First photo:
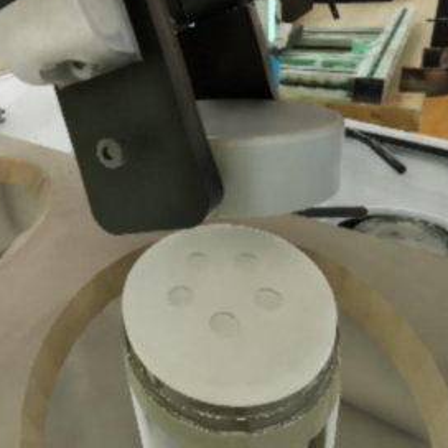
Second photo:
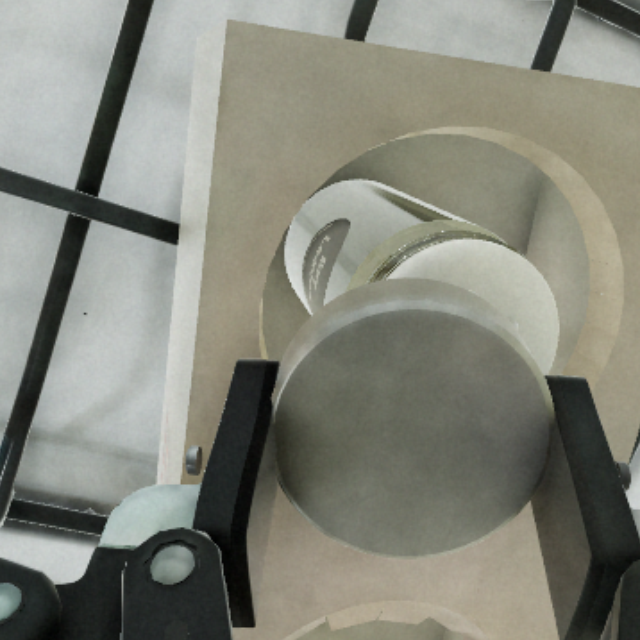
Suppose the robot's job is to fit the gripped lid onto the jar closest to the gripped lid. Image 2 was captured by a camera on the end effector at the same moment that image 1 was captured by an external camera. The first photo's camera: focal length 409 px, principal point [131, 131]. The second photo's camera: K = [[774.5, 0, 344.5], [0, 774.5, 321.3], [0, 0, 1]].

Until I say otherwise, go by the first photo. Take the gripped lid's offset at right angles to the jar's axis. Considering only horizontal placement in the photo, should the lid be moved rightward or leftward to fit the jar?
It should be moved leftward.
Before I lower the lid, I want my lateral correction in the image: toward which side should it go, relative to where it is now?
The left.
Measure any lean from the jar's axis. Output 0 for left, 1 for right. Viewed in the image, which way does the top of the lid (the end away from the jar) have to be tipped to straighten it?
0
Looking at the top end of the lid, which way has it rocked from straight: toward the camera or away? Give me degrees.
Away from the camera, 14°
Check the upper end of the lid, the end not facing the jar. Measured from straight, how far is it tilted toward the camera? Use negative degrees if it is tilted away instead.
-14°
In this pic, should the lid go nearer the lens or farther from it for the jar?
Nearer
